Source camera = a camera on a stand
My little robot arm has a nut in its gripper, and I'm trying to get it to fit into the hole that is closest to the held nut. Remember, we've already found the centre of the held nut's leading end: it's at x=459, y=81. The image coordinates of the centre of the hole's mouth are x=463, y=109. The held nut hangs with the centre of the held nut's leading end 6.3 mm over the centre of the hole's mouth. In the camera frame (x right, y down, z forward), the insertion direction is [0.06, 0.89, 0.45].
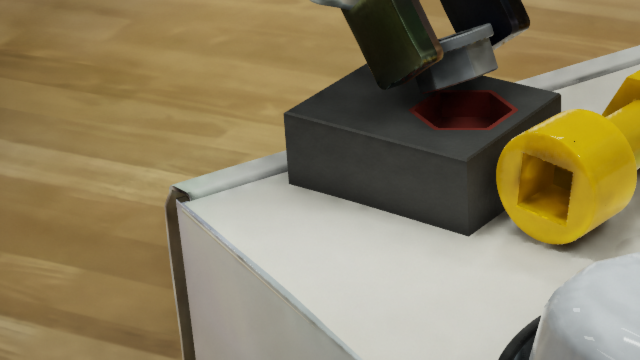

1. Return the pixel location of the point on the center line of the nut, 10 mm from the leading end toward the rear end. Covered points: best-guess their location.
x=447, y=44
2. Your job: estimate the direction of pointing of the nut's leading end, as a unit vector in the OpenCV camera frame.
[0.32, 0.94, 0.07]
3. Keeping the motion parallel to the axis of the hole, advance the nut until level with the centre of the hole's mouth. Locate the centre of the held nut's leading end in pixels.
x=460, y=104
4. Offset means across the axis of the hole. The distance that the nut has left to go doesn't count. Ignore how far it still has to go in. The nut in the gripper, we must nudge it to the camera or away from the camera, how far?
To the camera, 3.6 mm.
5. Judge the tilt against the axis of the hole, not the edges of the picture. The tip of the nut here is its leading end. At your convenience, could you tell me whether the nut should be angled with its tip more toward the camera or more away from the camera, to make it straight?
Away
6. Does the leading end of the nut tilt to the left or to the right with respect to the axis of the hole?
Right
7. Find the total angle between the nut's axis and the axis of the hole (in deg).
27
